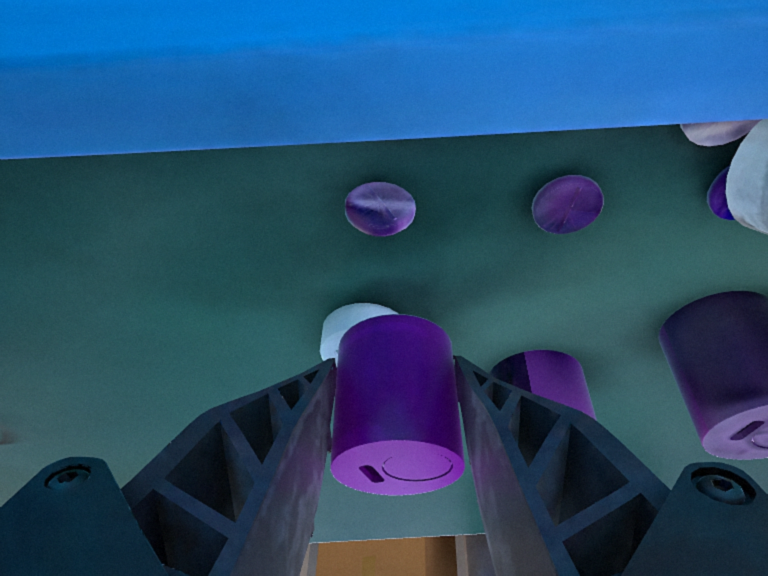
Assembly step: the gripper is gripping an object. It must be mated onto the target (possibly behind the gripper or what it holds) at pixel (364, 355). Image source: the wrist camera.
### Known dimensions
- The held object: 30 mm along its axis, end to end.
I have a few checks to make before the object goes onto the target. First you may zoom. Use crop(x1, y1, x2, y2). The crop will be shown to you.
crop(230, 230, 540, 540)
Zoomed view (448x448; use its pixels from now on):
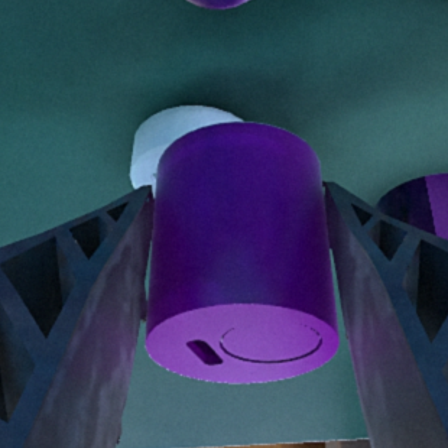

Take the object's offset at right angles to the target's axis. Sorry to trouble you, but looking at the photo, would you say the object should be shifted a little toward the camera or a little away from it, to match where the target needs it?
away

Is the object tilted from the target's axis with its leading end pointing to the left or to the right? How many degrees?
Left, 1 degree
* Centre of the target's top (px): [194, 181]
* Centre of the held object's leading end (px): [238, 172]
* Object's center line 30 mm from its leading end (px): [242, 347]
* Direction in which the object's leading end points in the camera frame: [0.00, -0.74, 0.67]
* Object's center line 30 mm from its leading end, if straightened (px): [236, 346]
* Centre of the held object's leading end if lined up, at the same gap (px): [193, 195]
